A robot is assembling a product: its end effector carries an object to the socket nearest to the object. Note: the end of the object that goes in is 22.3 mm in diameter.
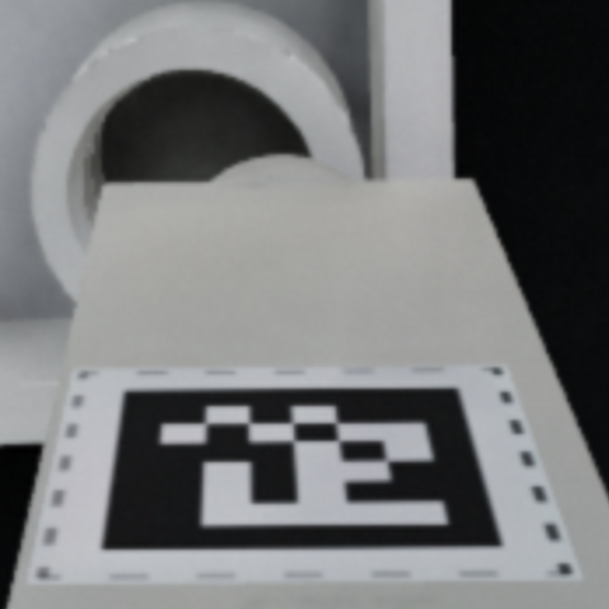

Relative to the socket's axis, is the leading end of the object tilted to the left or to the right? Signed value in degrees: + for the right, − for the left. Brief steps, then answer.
Leading end at [280, 252]
50 mm back along its center line: [297, 481]
If it were straight, that would be at [286, 416]
The difference has a component of 12.4 px to the right
At about 14.1 px/mm, that's 12.4 / 14.1 = 0.9 mm
Its back end leans asin(0.9 / 50) = 1° that way, so its leading end points to the left
So: -1
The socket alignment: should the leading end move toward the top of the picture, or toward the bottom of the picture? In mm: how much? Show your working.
Leading end at [280, 252], socket at [192, 195]
Gap along the axis ≈ 2.1 mm
Pushed straight in, it lands at [280, 247]
Its miss has a component of 51.4 px toward the bottom of the picture
Scale that way ≈ 10.04 px/mm
Offset = 51.4 / 10.04 = 5.1 mm
So: up, 5.1 mm
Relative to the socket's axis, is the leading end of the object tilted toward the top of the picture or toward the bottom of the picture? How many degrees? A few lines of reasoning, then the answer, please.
Leading end at [280, 252]
50 mm back along its center line: [297, 481]
If it were straight, that would be at [286, 416]
The difference has a component of 66.0 px toward the bottom of the picture
At about 13.28 px/mm, that's 66.0 / 13.28 = 5.0 mm
Its back end leans asin(5.0 / 50) = 6° that way, so its leading end points toward the top of the picture
So: up, 6 degrees
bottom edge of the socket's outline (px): [193, 316]
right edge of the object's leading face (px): [384, 252]
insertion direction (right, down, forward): [0.03, -0.31, 0.95]
